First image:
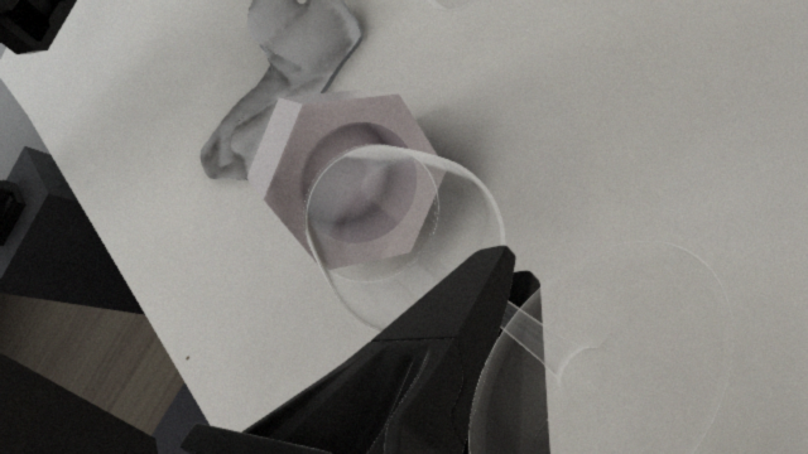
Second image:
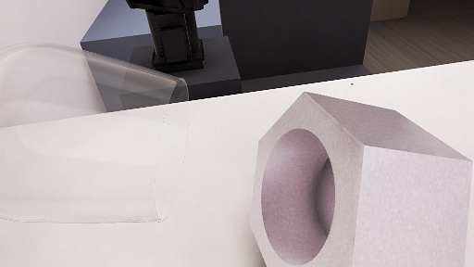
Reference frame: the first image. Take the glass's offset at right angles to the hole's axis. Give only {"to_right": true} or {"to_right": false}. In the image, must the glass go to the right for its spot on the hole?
{"to_right": true}

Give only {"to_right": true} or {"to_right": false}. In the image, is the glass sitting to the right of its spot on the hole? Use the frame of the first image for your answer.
{"to_right": false}

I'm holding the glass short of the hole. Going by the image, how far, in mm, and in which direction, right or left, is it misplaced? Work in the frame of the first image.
14 mm, left
